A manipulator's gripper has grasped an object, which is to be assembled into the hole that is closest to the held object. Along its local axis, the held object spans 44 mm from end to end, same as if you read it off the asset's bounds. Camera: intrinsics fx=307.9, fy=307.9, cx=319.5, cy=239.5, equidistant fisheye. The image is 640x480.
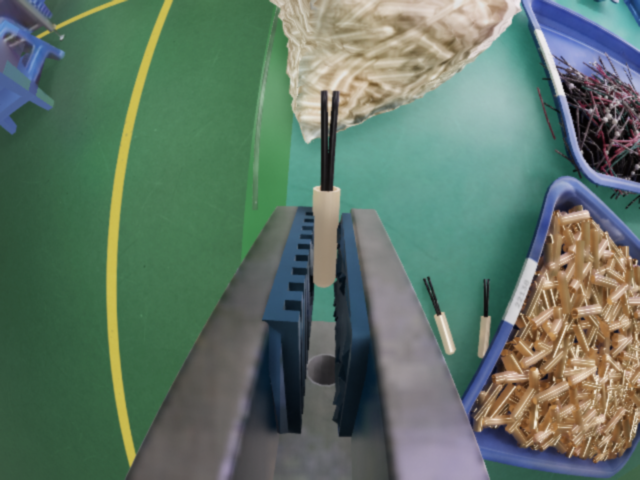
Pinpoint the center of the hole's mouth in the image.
(325, 369)
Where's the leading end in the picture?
(323, 283)
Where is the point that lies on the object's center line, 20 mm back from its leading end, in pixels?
(326, 202)
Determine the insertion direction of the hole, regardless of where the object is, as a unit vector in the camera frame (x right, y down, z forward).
[-0.04, 0.87, 0.49]
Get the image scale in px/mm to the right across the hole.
3.3
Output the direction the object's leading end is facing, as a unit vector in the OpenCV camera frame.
[-0.03, 0.92, 0.39]
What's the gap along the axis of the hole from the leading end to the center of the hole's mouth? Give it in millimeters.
31.2 mm
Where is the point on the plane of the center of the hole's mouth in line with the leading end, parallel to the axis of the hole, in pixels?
(318, 363)
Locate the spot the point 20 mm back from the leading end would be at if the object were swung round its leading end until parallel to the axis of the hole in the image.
(327, 206)
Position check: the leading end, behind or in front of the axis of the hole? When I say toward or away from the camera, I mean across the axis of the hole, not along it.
behind
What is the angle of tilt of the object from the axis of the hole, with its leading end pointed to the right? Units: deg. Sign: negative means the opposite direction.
1
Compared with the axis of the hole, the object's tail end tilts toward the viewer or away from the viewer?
away
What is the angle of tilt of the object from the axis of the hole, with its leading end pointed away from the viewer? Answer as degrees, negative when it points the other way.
-6
